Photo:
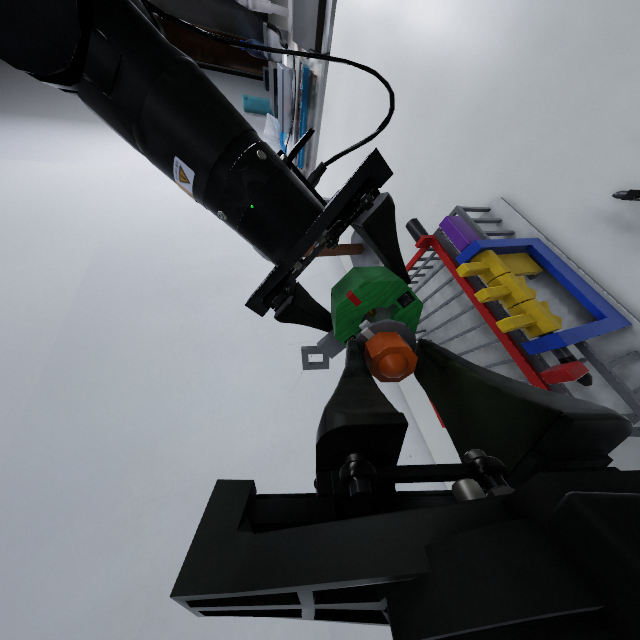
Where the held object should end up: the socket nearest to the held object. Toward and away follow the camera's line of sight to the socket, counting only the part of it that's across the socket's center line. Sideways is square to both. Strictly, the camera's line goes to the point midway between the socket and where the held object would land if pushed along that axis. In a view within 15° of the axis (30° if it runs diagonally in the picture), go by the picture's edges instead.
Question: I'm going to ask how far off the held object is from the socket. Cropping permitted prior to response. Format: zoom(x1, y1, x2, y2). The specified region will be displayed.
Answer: zoom(320, 270, 430, 380)
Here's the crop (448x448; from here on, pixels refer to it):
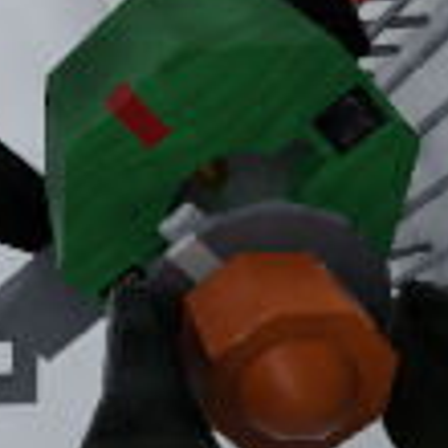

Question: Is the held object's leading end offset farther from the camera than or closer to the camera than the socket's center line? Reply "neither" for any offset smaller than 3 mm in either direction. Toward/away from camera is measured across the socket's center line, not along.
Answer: neither

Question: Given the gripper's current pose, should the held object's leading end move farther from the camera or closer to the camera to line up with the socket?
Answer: Closer

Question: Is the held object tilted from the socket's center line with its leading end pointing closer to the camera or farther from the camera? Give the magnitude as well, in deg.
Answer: 4° farther

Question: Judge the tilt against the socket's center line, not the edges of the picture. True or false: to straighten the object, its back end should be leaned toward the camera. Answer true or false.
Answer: false

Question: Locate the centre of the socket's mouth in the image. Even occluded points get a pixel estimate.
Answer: (234, 211)

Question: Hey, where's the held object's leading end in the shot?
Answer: (235, 271)

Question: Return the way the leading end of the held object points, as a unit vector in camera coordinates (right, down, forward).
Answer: [0.00, -0.44, 0.90]

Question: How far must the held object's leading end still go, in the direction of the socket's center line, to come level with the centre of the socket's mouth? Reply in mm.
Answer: 14 mm

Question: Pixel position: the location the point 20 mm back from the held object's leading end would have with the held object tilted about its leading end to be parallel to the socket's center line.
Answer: (276, 344)

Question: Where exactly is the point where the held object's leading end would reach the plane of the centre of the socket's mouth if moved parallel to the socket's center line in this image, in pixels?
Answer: (213, 230)
